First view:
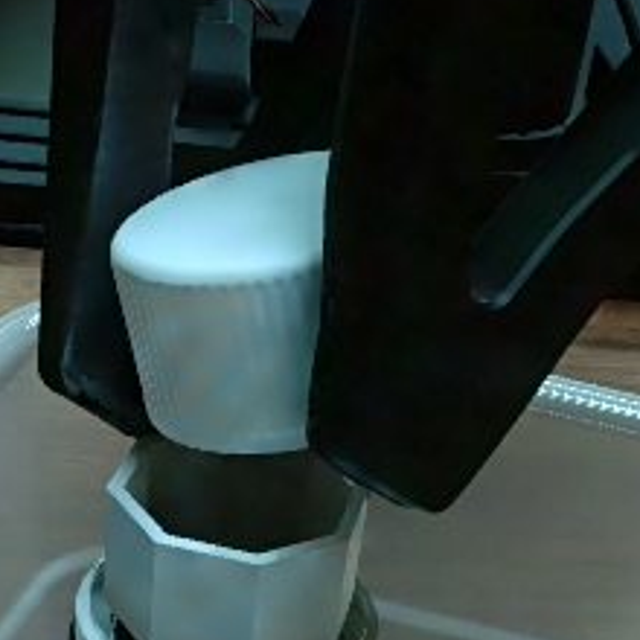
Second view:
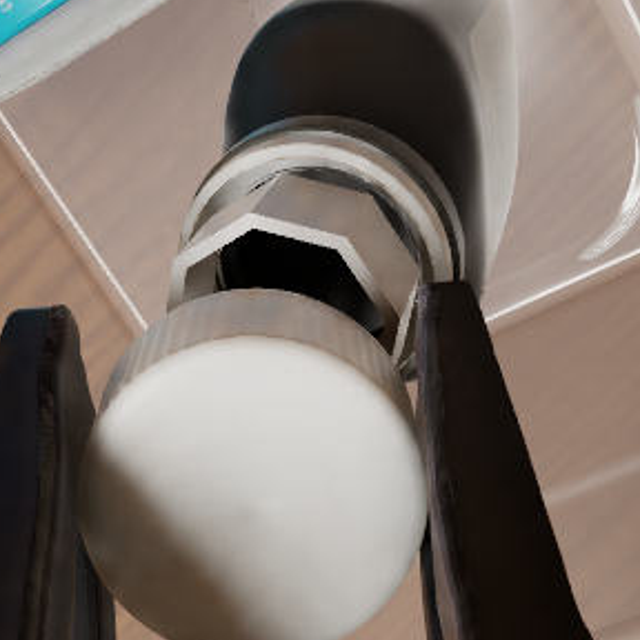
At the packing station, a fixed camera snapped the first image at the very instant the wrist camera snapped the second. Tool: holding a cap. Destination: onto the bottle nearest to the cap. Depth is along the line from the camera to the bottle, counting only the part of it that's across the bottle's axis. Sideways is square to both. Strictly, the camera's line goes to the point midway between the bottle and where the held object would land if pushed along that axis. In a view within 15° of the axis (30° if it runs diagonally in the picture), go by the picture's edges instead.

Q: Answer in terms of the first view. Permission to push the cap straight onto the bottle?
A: Not yet. Swing the cap's back end 17 degrees right and 4 degrees towards the camera, pivoting on its leading end. Shift the cap 4.9 mm left and 5.2 mm towards the camera. Then slide it straight on.

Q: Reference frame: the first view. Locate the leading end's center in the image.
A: x=306, y=376

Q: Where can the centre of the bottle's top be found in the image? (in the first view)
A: x=240, y=487

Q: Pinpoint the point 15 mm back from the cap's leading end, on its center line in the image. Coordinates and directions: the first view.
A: x=273, y=215

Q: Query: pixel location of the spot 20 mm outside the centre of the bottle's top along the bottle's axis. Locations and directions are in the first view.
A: x=259, y=285

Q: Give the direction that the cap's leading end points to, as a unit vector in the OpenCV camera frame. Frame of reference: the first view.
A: [0.18, 0.80, 0.57]

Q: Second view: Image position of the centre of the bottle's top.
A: x=278, y=332

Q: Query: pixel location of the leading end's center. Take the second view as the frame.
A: x=257, y=442

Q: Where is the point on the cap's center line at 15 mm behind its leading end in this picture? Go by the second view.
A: x=254, y=504

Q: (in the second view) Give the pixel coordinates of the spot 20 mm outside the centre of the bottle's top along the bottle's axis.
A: x=219, y=429

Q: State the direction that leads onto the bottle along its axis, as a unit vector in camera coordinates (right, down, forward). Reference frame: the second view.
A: [0.18, -0.43, 0.88]

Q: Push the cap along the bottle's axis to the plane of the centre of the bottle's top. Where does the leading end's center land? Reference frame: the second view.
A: x=281, y=397

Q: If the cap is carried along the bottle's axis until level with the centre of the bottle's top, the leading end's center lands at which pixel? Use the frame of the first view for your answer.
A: x=296, y=464

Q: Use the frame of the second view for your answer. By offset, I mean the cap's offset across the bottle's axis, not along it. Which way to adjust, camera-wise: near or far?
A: Near.

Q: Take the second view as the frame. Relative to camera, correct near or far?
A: Near
